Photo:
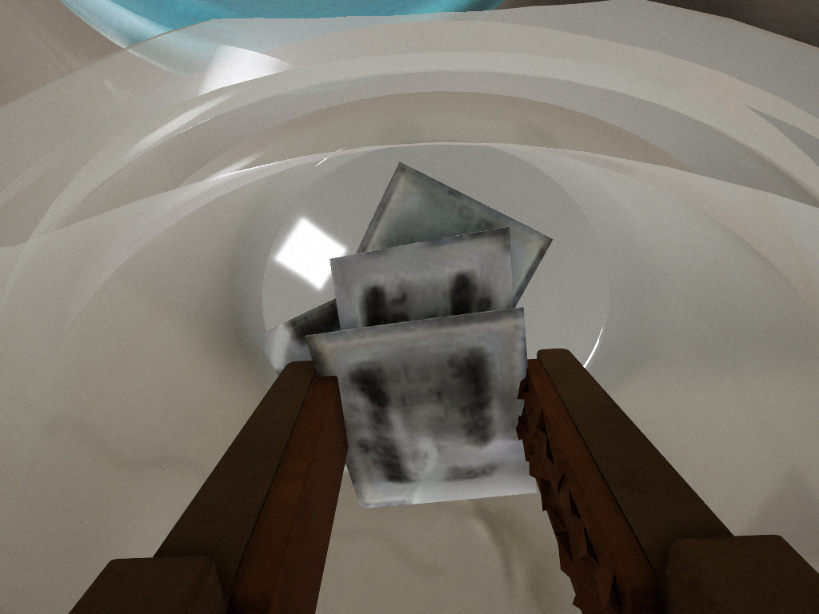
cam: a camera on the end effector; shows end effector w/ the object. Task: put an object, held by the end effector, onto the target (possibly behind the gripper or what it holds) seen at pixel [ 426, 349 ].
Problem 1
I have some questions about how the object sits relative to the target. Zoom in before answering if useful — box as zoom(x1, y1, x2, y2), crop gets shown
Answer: zoom(270, 160, 570, 460)
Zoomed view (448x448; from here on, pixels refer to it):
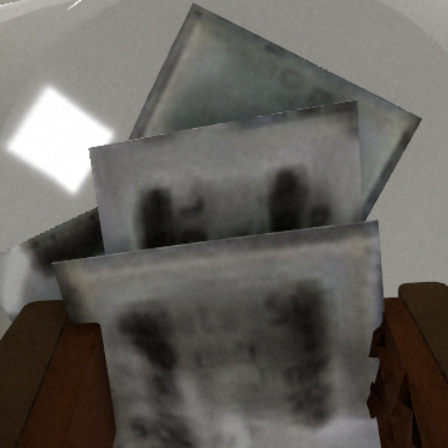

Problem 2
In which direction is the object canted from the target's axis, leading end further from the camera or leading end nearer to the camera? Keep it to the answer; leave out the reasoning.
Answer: nearer

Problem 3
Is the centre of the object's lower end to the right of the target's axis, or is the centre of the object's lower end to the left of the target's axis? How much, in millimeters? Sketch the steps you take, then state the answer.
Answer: Leading end at (239, 376), target at (233, 283)
Gap along the axis ≈ 6.7 mm
Pushed straight on, it lands at (238, 342)
Its miss has a component of 3.4 px to the right
Scale that way ≈ 9.99 px/mm
Offset = 3.4 / 9.99 = 0.3 mm
Final answer: right, 0.3 mm

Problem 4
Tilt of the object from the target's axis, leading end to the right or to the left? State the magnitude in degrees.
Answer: left, 1 deg

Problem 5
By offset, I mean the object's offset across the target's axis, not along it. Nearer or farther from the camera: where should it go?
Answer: nearer

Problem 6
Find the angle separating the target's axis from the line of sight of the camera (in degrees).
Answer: 23 deg

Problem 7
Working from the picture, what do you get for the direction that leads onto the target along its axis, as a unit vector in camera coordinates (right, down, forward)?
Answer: [0.03, -0.32, 0.95]

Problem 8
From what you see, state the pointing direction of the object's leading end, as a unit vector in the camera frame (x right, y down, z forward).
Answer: [0.01, -0.44, 0.90]
